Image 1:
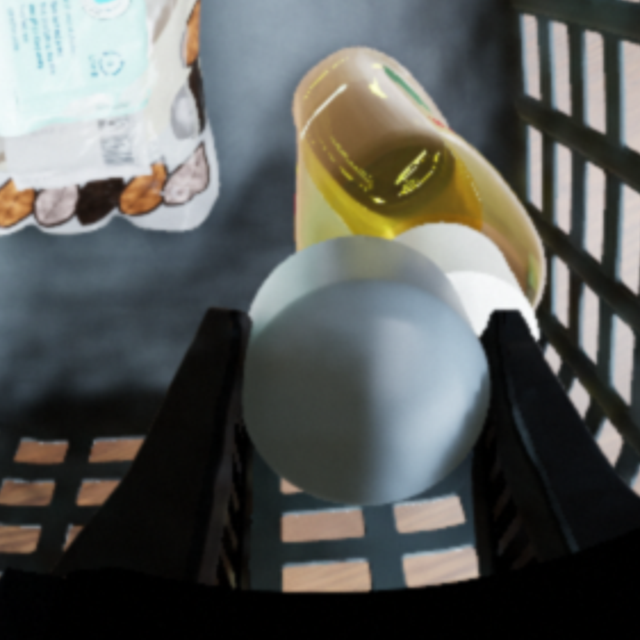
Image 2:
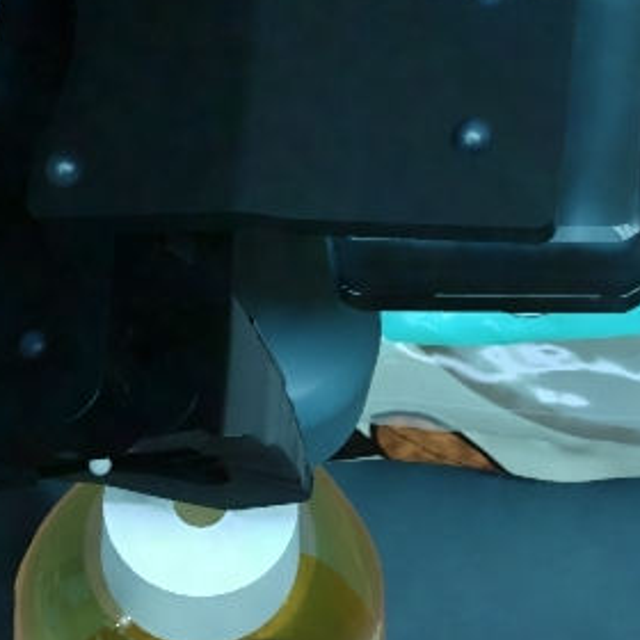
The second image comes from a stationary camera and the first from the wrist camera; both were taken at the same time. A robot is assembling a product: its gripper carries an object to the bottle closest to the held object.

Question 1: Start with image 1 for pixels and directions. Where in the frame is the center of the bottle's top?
(458, 350)

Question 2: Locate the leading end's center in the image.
(357, 341)

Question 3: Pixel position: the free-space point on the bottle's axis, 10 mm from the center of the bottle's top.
(469, 380)

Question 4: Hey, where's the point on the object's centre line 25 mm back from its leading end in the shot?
(369, 416)

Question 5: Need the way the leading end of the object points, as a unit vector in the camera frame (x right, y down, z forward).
[-0.08, -0.14, 0.99]

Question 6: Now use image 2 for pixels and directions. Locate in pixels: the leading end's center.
(250, 371)

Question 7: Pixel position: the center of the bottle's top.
(200, 500)

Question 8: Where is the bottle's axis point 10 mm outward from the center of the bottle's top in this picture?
(201, 477)

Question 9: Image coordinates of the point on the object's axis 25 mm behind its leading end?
(267, 310)

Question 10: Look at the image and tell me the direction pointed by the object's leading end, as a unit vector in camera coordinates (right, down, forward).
[-0.11, 0.37, 0.92]

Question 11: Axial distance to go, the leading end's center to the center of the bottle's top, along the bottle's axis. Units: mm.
7.0 mm

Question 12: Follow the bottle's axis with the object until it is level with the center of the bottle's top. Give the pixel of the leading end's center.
(249, 388)

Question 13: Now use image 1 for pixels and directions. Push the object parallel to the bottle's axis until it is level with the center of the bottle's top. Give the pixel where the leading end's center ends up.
(354, 321)

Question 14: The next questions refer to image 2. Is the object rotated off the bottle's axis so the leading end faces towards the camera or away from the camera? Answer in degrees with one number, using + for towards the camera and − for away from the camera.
+0.1

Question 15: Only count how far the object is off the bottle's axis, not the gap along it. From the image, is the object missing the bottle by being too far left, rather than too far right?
No

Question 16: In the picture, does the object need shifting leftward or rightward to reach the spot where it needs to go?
It needs shifting leftward.

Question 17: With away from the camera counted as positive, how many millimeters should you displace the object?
-17.1 mm

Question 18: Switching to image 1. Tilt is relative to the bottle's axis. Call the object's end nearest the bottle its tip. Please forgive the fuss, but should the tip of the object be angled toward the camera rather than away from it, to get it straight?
Yes

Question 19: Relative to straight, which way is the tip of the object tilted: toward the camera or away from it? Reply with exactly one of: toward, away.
away
